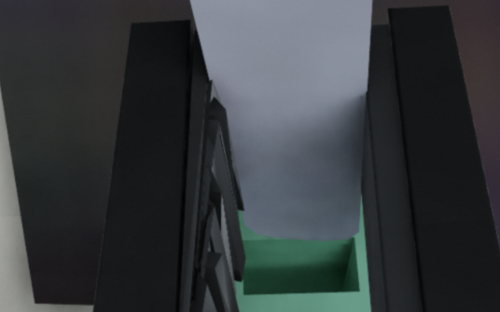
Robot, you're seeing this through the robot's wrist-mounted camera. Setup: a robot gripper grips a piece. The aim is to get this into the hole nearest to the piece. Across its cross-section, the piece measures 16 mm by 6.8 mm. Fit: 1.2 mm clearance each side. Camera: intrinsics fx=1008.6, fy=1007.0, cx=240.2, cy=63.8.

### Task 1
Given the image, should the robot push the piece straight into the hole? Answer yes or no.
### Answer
No. Tilt the piece's back end 4 degrees right and 5 degrees to the far side, pivoting on its leading end. Roll it 7 degrees counterclockwise, as seen from its back end. Then guide it straight in.
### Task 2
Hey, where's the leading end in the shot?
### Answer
(304, 217)
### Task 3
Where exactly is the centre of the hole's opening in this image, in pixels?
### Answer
(299, 265)
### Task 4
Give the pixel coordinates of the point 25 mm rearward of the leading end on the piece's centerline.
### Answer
(298, 150)
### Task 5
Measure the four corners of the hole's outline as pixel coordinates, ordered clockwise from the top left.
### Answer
(241, 240), (354, 237), (359, 291), (243, 295)
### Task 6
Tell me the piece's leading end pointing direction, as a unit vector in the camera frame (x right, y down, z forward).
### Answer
[0.08, 0.47, 0.88]
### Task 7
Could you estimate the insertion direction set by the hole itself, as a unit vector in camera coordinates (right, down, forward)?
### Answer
[0.00, 0.54, 0.84]
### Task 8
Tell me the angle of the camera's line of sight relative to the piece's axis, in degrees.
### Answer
19
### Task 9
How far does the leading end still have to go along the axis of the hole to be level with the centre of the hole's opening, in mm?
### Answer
18.0 mm
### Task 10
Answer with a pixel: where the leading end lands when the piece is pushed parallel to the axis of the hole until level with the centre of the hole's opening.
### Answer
(298, 263)
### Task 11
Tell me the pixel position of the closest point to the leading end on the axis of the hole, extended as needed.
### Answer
(305, 220)
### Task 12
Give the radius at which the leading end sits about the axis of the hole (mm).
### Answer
0.5
